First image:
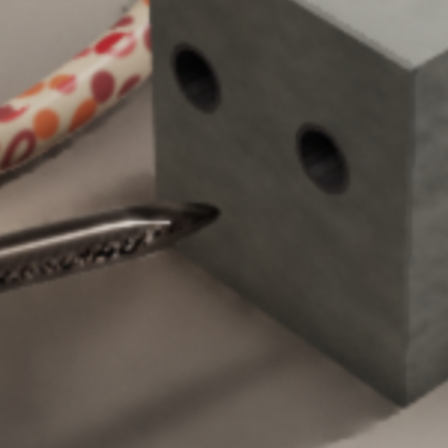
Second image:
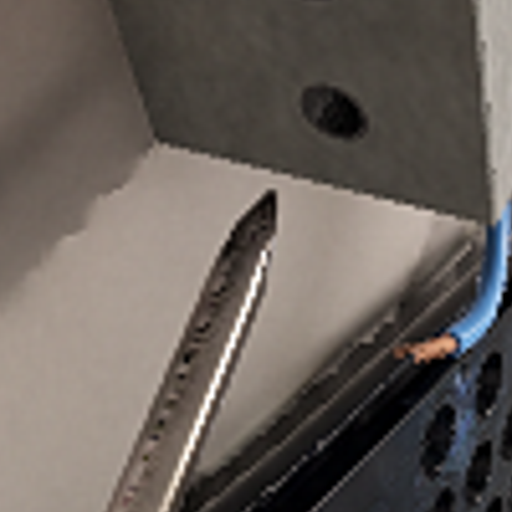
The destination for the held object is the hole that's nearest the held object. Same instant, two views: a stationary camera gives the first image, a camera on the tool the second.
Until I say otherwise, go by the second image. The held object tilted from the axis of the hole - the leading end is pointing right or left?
Left
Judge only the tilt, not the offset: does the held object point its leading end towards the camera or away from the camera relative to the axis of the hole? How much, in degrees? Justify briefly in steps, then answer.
If it were straight, the held object would be seen about 56° from end-on
It's seen about 45° from end-on
Its back end leans 56 - 45 = 11° towards the camera, so its leading end points away from the camera
=> 11 deg away
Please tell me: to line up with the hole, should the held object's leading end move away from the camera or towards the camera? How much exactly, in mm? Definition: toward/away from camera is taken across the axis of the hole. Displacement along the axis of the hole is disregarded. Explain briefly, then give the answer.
The second image: leading end at (272, 195), hole at (333, 113)
The first image: leading end at (216, 212), hole at (322, 159)
Let g be the gap along the axis, d the offset away from the second image's camera, and s the offset to the right in the second image
s ≈ -0.7 mm
In the second image it looks 9.5 mm out along the axis: 0.79 g + 0.62 d = 9.5
In the first image it looks -0.6 mm across the axis (down is positive): 0.98 d - 0.22 s = -0.6
Solving: g = 12.6 mm, d = -0.8 mm
=> 0.8 mm away
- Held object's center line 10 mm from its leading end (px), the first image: (128, 233)
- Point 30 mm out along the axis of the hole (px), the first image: (77, 297)
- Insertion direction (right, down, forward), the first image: [0.73, -0.40, 0.56]
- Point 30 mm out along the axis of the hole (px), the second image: (185, 344)
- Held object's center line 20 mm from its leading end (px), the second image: (207, 355)
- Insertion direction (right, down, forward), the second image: [0.49, -0.71, 0.51]
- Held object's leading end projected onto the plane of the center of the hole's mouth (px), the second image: (330, 105)
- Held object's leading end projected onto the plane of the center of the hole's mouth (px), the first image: (315, 156)
